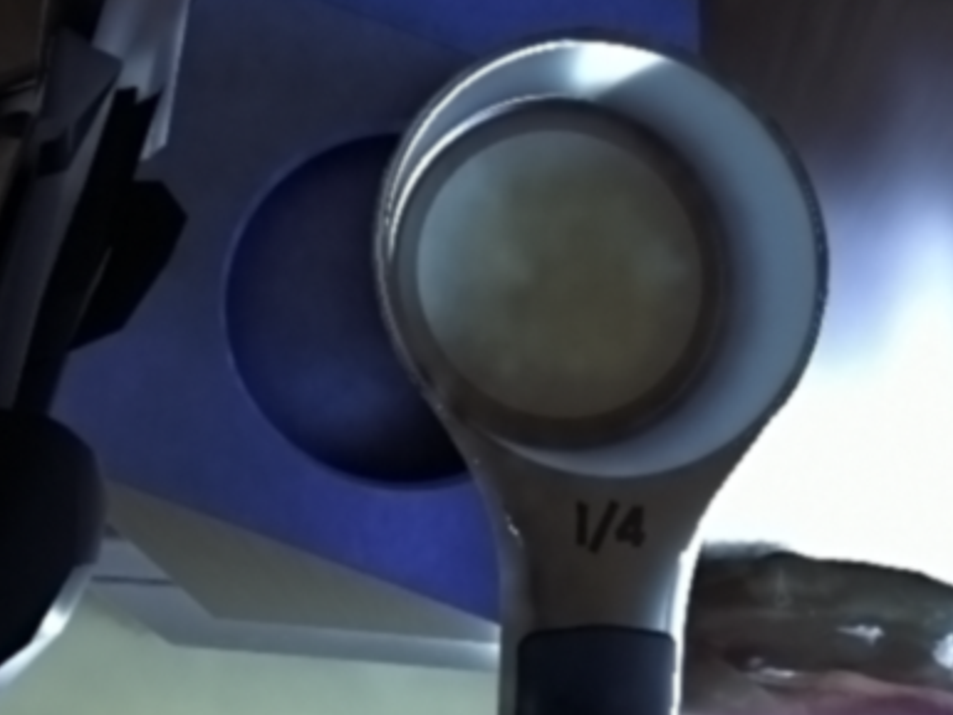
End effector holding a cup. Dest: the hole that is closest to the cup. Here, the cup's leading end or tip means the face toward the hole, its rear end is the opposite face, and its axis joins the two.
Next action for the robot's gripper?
Swing the cup's rear end 4° left and 2° toward the bottom of the picture, pivoting on its leading end. Move the cup 21.0 mm left and 4.7 mm toward the bottom of the picture. Then guide it straight in.
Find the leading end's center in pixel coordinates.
(562, 273)
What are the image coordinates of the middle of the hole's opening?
(411, 304)
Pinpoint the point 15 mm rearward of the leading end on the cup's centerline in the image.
(593, 262)
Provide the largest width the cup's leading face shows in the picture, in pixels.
364
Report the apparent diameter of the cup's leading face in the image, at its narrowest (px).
347
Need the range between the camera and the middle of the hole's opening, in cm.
17.7 cm
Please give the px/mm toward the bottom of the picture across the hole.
6.7
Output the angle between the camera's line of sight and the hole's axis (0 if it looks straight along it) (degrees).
5
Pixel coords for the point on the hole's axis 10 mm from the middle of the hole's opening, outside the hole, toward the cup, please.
(417, 301)
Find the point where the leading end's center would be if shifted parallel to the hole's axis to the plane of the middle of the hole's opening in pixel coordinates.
(554, 275)
